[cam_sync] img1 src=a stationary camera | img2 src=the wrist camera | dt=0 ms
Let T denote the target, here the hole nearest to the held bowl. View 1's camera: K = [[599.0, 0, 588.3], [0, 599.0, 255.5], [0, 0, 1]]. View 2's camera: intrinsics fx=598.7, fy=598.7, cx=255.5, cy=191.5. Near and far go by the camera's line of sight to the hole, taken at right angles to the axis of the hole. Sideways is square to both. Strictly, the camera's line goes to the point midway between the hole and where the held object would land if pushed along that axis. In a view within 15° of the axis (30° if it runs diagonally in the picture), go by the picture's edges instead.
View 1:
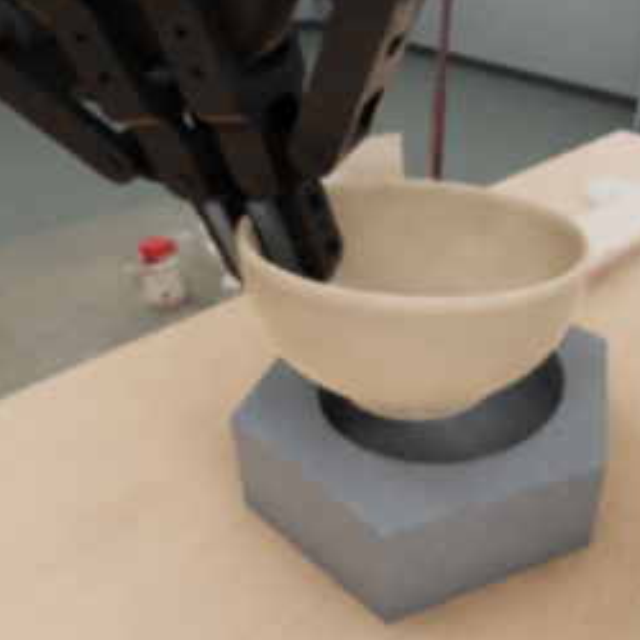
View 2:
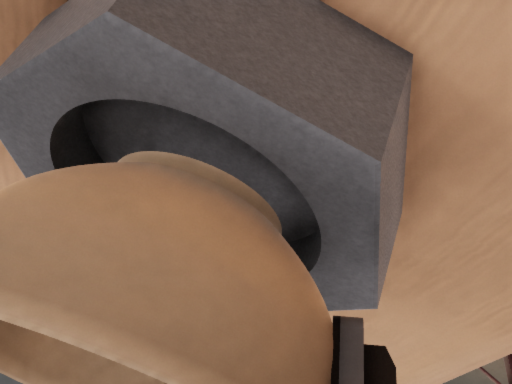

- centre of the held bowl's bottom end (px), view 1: x=420, y=374
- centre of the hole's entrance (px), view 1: x=446, y=371
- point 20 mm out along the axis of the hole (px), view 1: x=448, y=323
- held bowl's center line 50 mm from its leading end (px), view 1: x=427, y=234
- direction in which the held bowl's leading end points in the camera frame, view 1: [-0.15, 0.92, 0.36]
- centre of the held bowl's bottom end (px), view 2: x=196, y=206
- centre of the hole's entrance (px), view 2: x=181, y=208
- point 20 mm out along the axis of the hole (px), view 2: x=151, y=266
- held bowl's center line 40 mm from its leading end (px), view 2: x=134, y=345
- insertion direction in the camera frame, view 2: [0.33, -0.75, 0.57]
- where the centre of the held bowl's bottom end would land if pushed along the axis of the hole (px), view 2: x=200, y=199
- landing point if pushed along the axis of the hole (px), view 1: x=420, y=380

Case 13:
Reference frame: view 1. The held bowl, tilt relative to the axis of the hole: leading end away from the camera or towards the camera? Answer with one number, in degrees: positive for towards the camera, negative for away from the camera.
6

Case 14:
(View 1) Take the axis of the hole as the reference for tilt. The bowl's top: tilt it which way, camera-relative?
Toward the camera.

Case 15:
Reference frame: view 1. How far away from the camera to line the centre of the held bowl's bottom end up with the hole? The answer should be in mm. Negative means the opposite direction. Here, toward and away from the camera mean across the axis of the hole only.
4.4

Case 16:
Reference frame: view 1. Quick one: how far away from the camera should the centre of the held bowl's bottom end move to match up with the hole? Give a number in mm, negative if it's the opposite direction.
4.4

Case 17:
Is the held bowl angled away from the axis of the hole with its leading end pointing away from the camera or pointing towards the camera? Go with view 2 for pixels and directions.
towards

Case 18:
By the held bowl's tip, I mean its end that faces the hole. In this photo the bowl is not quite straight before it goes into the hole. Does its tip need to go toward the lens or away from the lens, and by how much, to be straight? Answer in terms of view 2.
Away from the lens, 5°

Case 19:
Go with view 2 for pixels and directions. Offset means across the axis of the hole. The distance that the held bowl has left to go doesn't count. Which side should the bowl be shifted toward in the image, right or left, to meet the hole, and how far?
Left, 3.4 mm

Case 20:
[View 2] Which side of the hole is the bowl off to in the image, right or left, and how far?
Right, 3.4 mm

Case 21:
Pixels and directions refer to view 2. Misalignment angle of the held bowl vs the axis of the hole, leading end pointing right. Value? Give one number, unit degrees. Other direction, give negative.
-3
